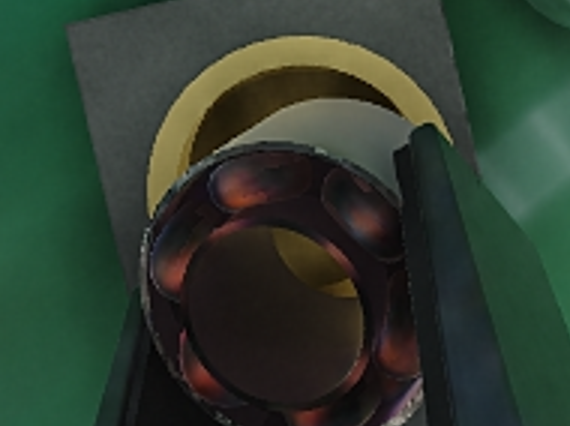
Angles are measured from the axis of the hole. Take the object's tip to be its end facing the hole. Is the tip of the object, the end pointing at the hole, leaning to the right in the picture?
Yes
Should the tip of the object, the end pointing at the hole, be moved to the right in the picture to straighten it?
No
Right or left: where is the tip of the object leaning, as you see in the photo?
right
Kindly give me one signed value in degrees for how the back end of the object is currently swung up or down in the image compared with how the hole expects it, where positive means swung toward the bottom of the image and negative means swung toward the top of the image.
+5°
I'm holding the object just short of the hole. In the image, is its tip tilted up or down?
Up
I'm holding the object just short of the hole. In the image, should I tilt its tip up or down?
Down
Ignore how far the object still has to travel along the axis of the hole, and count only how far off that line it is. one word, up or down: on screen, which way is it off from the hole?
down
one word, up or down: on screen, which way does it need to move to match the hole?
up
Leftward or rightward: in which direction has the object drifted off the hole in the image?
Rightward
